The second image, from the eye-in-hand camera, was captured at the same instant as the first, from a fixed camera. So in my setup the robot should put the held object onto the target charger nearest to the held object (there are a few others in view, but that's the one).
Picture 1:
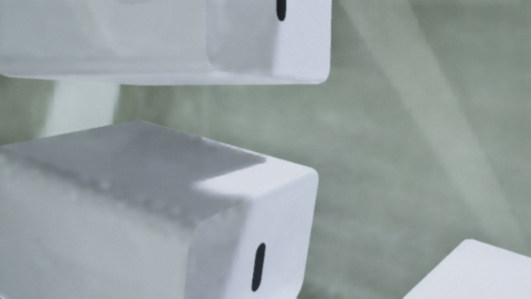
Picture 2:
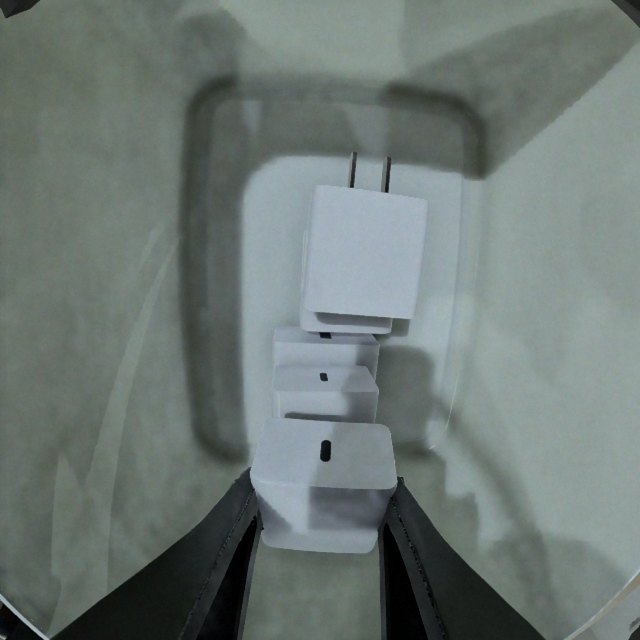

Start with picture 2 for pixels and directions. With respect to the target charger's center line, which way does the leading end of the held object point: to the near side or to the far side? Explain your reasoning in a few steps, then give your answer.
Leading end at x=324, y=462
20 mm back along its center line: x=320, y=509
If it were straight, that would be at x=329, y=502
The difference has a component of 7.3 px to the far side
At about 2.12 px/mm, that's 7.3 / 2.12 = 3.4 mm
Its tail end leans asin(3.4 / 20) = 10° that way, so its leading end points to the near side
Answer: near side
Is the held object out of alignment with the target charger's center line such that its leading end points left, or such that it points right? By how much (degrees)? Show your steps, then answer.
Leading end at x=324, y=462
20 mm back along its center line: x=320, y=509
If it were straight, that would be at x=329, y=502
The difference has a component of 9.9 px left
At about 3.27 px/mm, that's 9.9 / 3.27 = 3.0 mm
Its tail end leans asin(3.0 / 20) = 9° that way, so its leading end points right
Answer: 9 deg right
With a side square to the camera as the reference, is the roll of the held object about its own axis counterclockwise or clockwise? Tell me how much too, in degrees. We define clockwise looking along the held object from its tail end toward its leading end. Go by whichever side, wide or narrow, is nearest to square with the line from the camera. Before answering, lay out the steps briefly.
Across its leading end, its midline runs from x=270, y=457 to x=377, y=464
Square to the camera, that would run from x=271, y=458 to x=377, y=464
So it's rolled about 1° clockwise
Answer: 1 deg clockwise
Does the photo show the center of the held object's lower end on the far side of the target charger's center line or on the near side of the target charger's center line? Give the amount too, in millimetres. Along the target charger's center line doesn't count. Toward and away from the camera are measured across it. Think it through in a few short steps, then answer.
Picture 2: leading end at x=324, y=462, target charger at x=324, y=440
Picture 1: leading end at x=169, y=80, target charger at x=161, y=157
Let g be the gap along the axis, d the offset away from picture 2's camera, and s the offset to the right in picture 2
s ≈ -1.1 mm
In picture 2 it looks 7.9 mm out along the axis: 0.58 g + 0.81 d + 0.01 s = 7.9
In picture 1 it looks 12.9 mm out along the axis: 0.96 g + 0.14 d - 0.25 s = 12.9
Solving: g = 13.1 mm, d = 0.4 mm
Answer: 0.4 mm to the far side
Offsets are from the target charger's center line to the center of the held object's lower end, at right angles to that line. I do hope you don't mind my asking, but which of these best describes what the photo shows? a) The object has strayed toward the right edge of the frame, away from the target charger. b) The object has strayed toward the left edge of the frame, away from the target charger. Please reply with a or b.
b
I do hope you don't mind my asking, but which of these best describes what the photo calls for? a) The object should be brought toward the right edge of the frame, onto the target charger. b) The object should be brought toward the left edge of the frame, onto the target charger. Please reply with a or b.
a
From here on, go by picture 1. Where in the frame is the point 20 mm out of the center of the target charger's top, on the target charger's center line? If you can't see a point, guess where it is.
x=171, y=40
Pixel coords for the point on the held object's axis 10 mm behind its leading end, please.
x=170, y=20
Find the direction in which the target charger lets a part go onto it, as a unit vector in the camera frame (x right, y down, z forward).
[-0.12, 0.96, 0.26]
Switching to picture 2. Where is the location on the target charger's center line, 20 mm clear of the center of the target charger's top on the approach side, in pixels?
x=329, y=473
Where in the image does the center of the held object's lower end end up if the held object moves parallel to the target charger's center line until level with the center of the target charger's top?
x=321, y=441
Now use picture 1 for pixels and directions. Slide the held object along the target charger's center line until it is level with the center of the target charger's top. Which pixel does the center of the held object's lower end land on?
x=163, y=155
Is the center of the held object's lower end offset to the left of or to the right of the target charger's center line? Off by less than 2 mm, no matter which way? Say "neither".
neither
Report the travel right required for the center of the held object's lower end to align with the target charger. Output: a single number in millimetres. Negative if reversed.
-0.2
